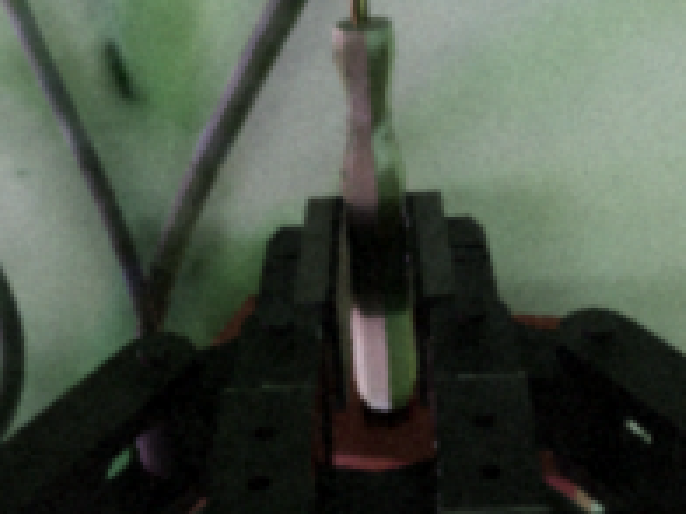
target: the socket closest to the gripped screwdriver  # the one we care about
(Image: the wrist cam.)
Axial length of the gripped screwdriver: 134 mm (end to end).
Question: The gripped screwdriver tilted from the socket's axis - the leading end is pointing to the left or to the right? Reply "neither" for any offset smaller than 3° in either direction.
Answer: neither
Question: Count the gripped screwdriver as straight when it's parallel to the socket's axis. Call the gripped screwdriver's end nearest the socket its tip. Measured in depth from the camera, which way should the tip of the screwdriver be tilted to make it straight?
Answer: Toward the camera
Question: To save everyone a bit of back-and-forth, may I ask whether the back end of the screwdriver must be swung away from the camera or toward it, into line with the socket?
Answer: Away
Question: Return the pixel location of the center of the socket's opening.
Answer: [386, 408]
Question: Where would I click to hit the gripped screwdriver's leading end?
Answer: [387, 394]
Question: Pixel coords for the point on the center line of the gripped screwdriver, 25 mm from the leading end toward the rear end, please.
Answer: [379, 286]
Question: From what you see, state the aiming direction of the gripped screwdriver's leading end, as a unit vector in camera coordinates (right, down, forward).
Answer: [0.08, 0.88, 0.48]
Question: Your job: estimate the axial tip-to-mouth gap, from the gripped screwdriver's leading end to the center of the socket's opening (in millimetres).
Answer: 3 mm
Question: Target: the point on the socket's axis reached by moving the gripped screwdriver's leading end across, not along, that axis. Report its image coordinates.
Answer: [385, 395]
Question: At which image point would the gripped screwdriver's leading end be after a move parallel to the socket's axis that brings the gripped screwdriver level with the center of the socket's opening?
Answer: [388, 407]
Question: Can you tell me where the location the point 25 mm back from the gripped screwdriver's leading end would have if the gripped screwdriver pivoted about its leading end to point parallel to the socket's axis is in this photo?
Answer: [378, 284]
